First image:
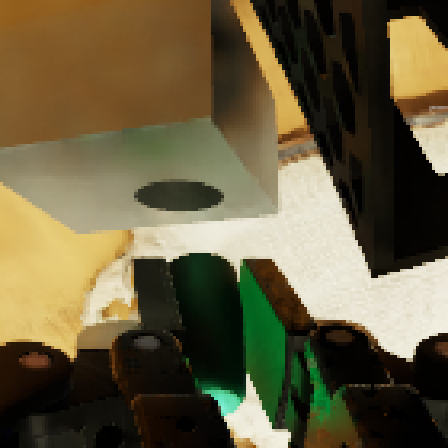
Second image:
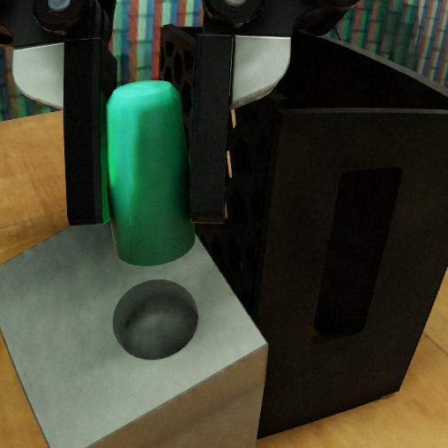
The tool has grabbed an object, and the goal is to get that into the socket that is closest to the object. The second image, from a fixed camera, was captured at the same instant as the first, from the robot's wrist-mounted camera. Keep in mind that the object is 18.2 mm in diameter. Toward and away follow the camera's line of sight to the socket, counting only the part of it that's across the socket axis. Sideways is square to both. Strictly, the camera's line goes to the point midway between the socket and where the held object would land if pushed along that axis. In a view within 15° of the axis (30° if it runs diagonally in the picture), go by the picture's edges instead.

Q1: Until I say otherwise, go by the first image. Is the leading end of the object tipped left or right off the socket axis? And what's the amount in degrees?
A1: 3 degrees left

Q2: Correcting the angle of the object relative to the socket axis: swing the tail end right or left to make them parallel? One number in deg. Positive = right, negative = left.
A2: -3

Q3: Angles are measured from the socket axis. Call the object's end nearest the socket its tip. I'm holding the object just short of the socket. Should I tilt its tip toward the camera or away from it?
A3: Toward the camera.

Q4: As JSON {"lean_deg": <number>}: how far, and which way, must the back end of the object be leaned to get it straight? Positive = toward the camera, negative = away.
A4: {"lean_deg": -26}

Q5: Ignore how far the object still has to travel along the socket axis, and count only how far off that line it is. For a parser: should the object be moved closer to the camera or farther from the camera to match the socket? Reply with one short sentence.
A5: It should be moved farther from the camera.

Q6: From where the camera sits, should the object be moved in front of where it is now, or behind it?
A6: behind
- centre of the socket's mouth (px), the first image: (179, 196)
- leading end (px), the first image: (198, 278)
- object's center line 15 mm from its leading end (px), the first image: (201, 330)
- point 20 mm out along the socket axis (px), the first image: (177, 275)
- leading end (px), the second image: (155, 241)
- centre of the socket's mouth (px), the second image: (154, 318)
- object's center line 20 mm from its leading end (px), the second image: (142, 157)
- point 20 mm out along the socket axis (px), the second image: (138, 283)
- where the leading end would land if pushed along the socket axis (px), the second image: (169, 286)
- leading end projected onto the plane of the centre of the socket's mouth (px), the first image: (199, 185)

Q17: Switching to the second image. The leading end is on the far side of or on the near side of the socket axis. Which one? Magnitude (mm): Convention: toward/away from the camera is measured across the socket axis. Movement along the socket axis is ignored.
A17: 6.7 mm to the far side

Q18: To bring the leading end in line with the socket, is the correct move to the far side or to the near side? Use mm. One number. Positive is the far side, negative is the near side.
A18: -6.7
